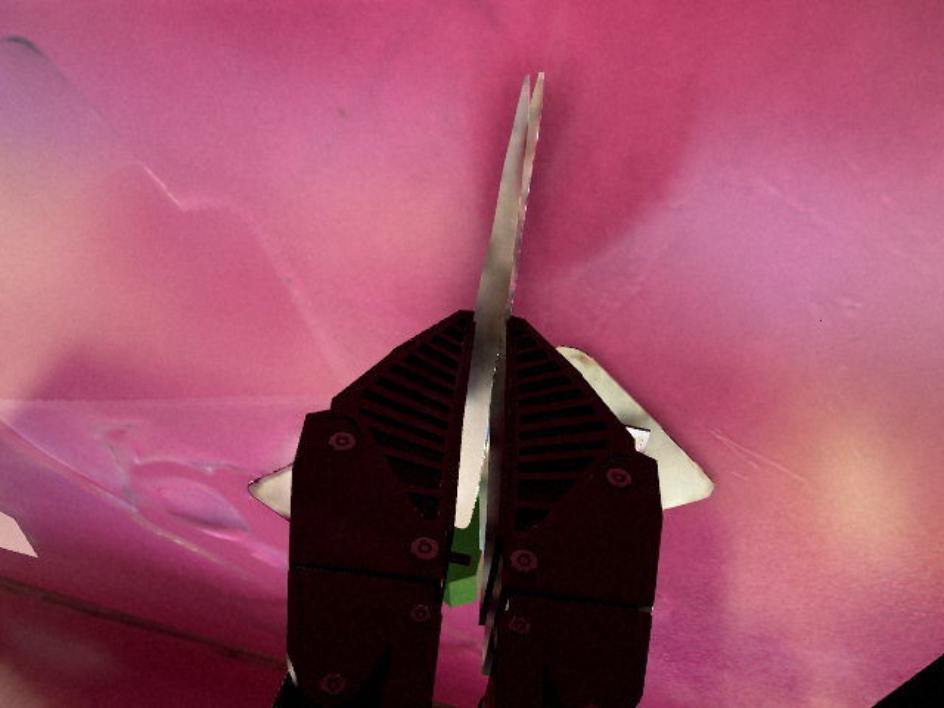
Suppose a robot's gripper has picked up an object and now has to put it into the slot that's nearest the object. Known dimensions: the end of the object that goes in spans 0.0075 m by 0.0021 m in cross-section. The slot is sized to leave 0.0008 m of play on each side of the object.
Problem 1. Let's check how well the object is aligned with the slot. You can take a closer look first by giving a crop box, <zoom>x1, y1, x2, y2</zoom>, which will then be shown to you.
<zoom>380, 440, 530, 590</zoom>
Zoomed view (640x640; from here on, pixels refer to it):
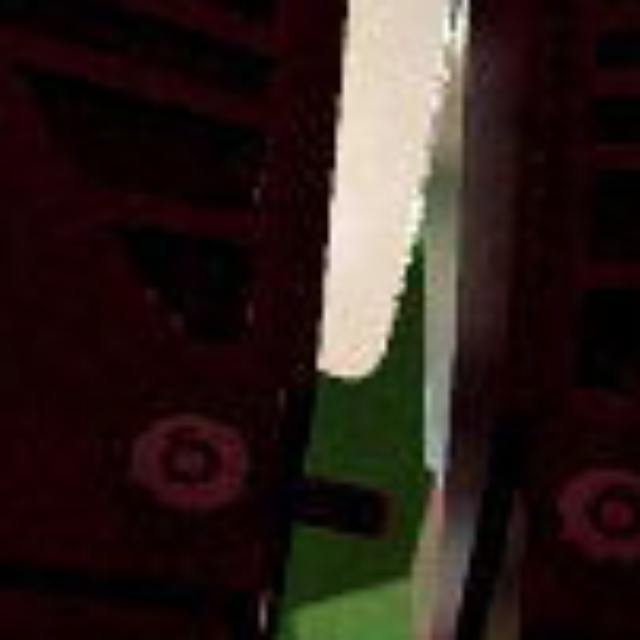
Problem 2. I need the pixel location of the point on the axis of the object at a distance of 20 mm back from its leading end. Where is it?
(360, 179)
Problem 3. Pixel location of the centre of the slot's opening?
(323, 503)
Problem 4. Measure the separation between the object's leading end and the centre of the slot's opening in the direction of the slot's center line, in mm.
16.0
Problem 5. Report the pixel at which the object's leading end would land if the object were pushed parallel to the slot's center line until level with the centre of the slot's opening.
(335, 474)
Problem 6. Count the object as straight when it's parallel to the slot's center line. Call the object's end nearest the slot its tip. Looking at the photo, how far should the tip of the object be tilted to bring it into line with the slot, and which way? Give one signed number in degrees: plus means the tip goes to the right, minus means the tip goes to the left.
8.1°
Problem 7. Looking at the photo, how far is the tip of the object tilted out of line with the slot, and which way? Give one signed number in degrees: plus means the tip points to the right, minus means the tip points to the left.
-8.1°
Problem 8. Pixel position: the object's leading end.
(327, 360)
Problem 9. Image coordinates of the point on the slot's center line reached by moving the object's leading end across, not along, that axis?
(315, 389)
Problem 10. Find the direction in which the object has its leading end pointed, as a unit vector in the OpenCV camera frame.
[-0.12, 0.73, 0.68]
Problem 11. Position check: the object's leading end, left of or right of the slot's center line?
Right
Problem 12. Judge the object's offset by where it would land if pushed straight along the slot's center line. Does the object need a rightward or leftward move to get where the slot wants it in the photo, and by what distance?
Leftward, 1.0 mm
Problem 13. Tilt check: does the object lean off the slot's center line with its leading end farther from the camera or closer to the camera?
Closer
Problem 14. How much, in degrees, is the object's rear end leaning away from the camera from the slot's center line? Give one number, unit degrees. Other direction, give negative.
4.0
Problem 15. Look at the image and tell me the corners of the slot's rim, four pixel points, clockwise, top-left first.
(268, 468), (391, 493), (379, 539), (255, 514)
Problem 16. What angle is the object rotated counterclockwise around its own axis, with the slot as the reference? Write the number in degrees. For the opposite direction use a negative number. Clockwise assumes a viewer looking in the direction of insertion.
-5.4
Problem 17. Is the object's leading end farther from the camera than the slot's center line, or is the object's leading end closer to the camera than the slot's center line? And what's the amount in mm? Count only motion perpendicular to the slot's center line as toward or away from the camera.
2.2 mm farther
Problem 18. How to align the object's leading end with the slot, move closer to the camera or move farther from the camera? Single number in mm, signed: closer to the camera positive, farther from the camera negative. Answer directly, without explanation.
2.2
